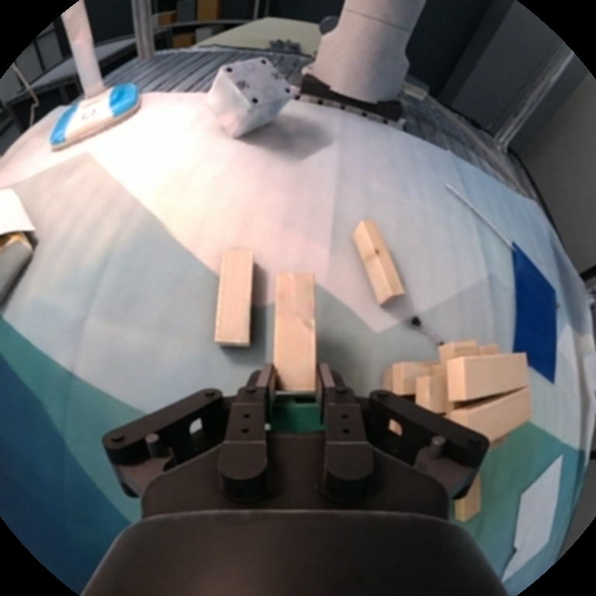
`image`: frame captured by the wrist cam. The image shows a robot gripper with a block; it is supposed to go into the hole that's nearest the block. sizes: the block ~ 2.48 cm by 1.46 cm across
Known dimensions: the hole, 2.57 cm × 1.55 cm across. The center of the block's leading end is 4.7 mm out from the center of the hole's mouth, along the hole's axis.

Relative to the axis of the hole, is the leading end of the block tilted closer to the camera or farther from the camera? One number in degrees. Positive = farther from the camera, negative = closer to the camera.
-11
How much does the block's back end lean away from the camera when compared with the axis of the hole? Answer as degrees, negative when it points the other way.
11
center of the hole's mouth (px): (315, 399)
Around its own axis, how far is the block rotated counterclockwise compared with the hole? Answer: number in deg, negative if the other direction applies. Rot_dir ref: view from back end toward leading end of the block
-13
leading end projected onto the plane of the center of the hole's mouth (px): (295, 398)
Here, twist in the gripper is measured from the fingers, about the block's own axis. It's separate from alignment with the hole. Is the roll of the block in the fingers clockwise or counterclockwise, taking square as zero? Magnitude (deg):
5 degrees clockwise
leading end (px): (295, 391)
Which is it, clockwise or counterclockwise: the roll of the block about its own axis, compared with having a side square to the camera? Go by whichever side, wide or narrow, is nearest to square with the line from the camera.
clockwise
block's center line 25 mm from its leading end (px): (295, 350)
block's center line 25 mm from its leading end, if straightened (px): (296, 350)
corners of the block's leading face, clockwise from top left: (273, 390), (276, 390), (316, 391), (316, 391)
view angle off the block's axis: 89 degrees
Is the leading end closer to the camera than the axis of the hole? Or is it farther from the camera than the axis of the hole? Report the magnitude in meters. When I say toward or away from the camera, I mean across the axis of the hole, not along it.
Hard to tell from this view: probably between 0.0020 m closer and 0.0090 m farther. A closer look or another angle would help.
